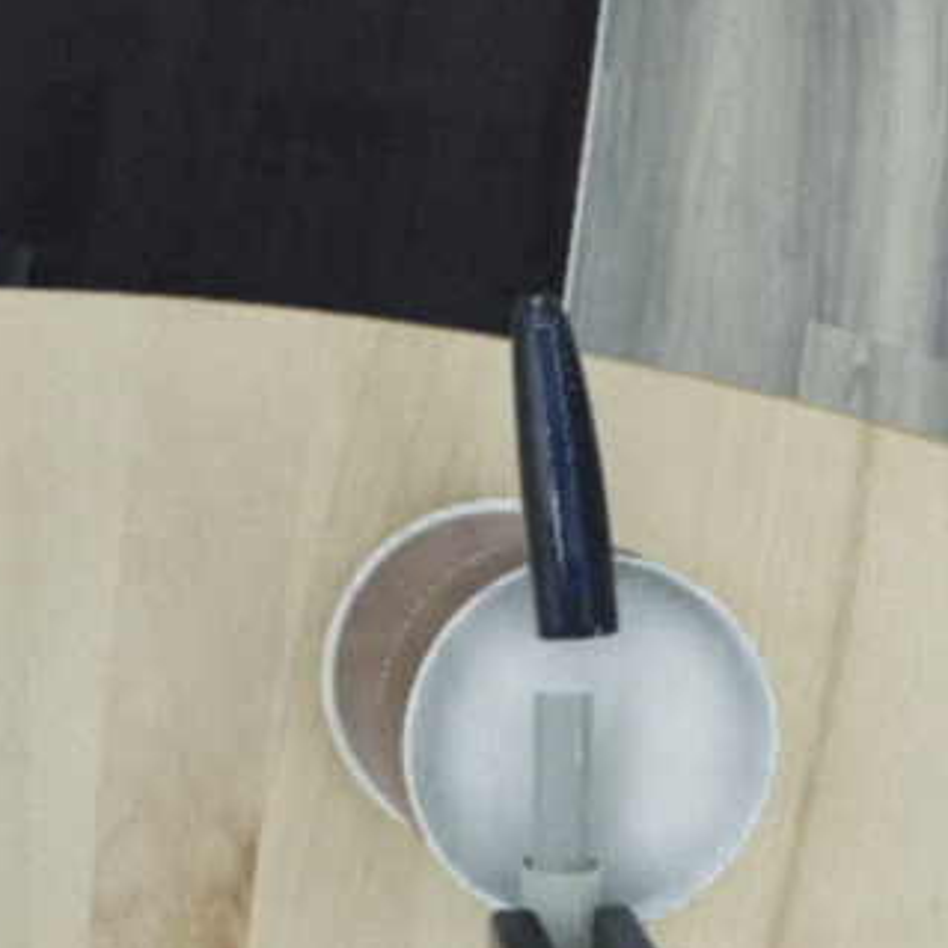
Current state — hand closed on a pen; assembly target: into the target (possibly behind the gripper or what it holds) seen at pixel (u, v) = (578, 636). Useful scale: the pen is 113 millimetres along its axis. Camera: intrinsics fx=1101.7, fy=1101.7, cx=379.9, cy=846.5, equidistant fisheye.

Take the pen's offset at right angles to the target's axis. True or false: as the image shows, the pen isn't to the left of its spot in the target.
False

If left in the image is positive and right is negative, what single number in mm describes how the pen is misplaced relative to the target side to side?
+3 mm

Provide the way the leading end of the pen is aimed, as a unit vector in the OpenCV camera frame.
[-0.02, -0.96, -0.27]

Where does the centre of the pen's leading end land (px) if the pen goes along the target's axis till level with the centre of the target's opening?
[558, 637]

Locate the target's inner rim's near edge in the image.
[579, 639]

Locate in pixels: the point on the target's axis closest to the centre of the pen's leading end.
[583, 687]

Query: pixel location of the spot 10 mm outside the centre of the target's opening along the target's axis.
[585, 702]

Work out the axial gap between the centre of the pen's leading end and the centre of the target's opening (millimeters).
8 mm

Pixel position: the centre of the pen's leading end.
[563, 689]

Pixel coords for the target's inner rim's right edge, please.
[613, 632]
